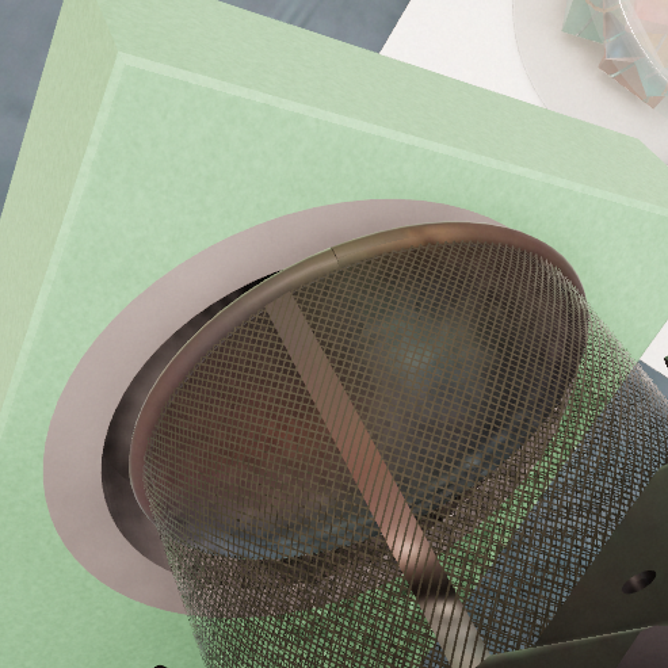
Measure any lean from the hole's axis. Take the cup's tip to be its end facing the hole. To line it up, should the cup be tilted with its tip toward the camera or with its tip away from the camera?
Tilt it 8.8° with its tip away from the camera.

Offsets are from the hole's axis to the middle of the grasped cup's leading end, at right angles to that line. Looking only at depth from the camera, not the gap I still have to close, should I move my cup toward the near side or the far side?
Toward the far side.

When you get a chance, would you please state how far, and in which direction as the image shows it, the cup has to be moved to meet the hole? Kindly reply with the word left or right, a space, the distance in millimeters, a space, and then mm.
left 8.9 mm

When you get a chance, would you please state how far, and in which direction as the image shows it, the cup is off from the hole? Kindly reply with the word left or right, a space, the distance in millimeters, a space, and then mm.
right 8.9 mm
